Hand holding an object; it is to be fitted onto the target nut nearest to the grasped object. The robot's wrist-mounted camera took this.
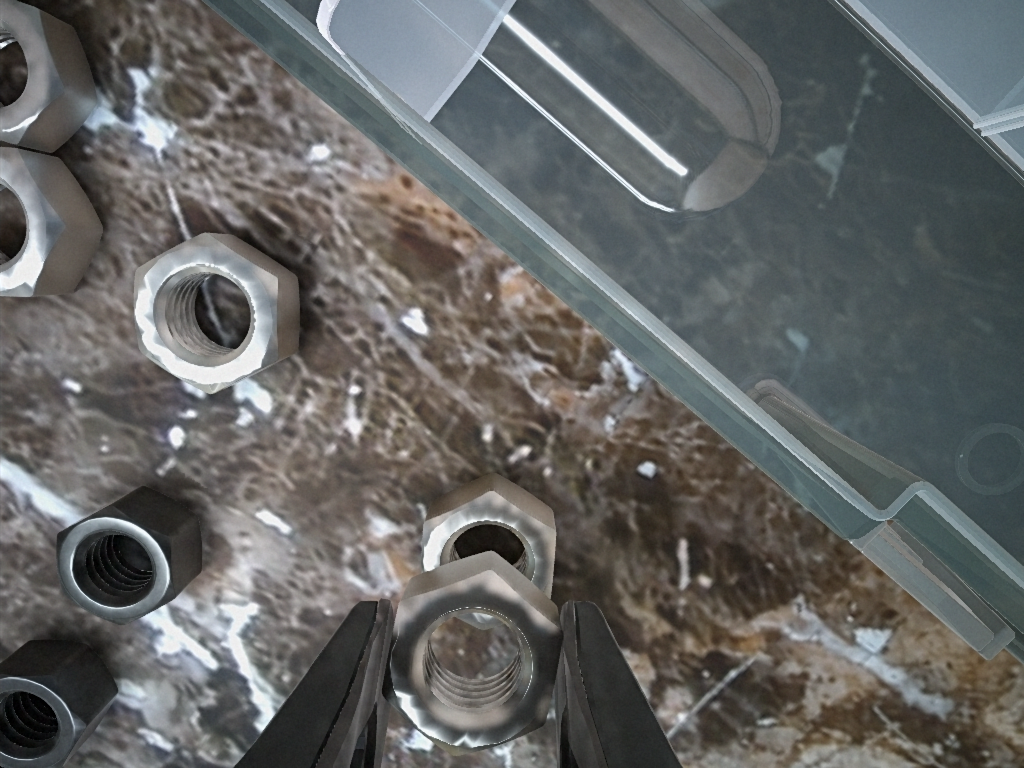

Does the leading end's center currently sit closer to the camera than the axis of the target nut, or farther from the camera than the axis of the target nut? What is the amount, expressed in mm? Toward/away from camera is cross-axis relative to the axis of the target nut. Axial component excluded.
farther, 4.7 mm
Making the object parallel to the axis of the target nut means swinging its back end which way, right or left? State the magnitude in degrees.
0°
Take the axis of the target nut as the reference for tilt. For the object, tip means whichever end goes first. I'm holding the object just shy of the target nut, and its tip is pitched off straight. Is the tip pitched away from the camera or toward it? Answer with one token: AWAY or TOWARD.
AWAY
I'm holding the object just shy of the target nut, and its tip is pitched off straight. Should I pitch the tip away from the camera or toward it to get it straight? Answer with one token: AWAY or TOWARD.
TOWARD
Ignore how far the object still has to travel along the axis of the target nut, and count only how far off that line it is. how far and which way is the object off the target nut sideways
0.8 mm left
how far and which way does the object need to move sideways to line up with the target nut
0.8 mm right
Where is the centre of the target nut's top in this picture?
(487, 564)
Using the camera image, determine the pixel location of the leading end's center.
(475, 631)
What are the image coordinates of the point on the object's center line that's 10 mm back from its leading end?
(472, 659)
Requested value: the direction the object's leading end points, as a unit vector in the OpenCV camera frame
[-0.02, -0.02, 1.00]
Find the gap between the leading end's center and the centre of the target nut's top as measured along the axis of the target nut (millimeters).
13.6 mm
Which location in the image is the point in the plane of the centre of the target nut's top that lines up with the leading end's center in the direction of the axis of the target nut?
(480, 588)
